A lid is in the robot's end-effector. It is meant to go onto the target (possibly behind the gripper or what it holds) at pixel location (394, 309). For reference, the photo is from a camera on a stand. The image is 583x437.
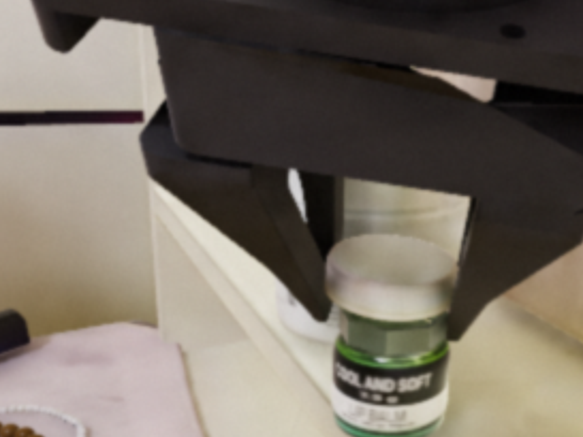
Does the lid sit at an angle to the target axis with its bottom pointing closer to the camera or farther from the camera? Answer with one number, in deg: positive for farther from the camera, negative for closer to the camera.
+5
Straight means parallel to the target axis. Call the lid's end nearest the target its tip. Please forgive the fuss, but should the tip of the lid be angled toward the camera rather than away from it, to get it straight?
Yes
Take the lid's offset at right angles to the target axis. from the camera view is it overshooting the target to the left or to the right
to the left
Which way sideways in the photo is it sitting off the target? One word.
left
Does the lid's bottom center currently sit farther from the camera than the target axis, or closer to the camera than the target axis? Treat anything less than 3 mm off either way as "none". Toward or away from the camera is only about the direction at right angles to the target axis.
none
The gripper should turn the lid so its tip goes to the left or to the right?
So the tip goes to the right.
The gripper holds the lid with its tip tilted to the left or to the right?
The tip is tilted to the left.
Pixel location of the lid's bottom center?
(390, 290)
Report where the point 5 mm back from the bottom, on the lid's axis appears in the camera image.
(392, 272)
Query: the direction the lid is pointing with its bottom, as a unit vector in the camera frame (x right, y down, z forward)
[-0.14, 0.92, 0.37]
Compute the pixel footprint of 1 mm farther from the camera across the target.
1.5
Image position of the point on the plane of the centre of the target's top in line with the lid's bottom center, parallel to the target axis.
(389, 306)
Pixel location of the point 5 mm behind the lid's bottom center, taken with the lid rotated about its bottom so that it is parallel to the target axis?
(391, 272)
